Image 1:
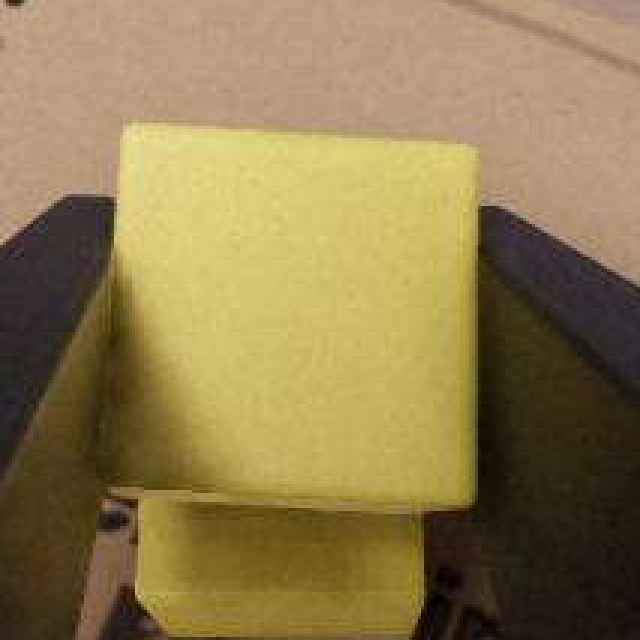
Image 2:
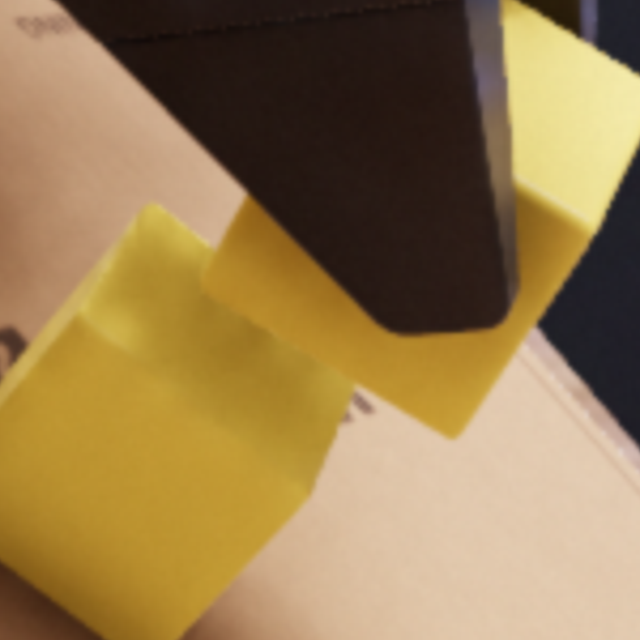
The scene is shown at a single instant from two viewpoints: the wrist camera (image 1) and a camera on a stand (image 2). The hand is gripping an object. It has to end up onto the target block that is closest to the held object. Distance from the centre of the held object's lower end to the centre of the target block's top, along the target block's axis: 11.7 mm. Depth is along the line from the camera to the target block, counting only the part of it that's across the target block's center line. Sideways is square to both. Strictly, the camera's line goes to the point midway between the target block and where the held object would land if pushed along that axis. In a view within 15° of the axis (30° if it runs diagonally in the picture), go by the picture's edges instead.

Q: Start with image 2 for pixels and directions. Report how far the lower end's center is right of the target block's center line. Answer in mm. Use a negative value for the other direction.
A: 6
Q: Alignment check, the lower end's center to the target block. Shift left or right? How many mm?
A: left, 6 mm
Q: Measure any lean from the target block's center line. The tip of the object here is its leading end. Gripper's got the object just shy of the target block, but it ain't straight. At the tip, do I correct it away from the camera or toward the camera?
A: Toward
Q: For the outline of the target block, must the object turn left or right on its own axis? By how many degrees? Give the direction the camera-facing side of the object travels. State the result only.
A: right, 2.3 degrees
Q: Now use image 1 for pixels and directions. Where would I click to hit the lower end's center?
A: (263, 354)
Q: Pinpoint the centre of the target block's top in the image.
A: (278, 461)
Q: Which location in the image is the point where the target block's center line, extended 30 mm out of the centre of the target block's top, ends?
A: (259, 363)
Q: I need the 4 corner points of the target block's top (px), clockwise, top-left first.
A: (143, 328), (414, 325), (427, 608), (132, 605)
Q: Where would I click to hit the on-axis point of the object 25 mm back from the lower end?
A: (295, 307)
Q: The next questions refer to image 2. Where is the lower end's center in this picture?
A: (368, 294)
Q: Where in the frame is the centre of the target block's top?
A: (230, 341)
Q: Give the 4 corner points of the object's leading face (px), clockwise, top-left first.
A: (289, 151), (529, 297), (454, 448), (192, 291)
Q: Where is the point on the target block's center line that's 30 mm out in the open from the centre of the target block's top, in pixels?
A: (439, 102)
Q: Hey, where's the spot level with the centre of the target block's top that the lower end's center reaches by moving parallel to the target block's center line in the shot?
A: (289, 382)
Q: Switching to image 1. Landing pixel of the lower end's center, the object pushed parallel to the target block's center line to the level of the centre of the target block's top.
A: (270, 392)
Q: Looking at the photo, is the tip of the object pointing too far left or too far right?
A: It's pointing too far left.
